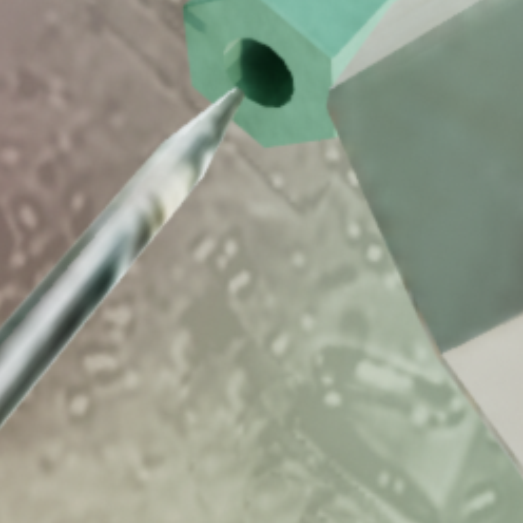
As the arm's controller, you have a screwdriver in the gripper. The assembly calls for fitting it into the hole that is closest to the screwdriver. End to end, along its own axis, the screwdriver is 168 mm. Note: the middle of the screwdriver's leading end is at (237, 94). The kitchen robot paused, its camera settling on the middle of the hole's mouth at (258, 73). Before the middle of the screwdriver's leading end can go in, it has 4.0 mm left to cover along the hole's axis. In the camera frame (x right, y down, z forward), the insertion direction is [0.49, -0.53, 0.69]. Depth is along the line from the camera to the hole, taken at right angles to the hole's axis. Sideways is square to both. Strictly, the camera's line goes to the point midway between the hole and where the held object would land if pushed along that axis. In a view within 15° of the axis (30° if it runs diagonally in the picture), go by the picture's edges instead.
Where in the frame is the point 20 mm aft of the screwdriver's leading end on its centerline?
(155, 192)

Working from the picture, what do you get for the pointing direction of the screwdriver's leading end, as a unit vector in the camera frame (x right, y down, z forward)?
[0.33, -0.45, 0.83]

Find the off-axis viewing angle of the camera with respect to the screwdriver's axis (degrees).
39

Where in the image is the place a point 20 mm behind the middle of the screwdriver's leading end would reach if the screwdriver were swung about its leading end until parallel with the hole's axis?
(128, 205)

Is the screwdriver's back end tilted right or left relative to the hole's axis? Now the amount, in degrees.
3° right

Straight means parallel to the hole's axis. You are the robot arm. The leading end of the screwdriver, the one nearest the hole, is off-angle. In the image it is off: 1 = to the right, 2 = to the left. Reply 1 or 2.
2

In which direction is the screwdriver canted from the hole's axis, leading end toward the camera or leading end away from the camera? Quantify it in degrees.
13° away
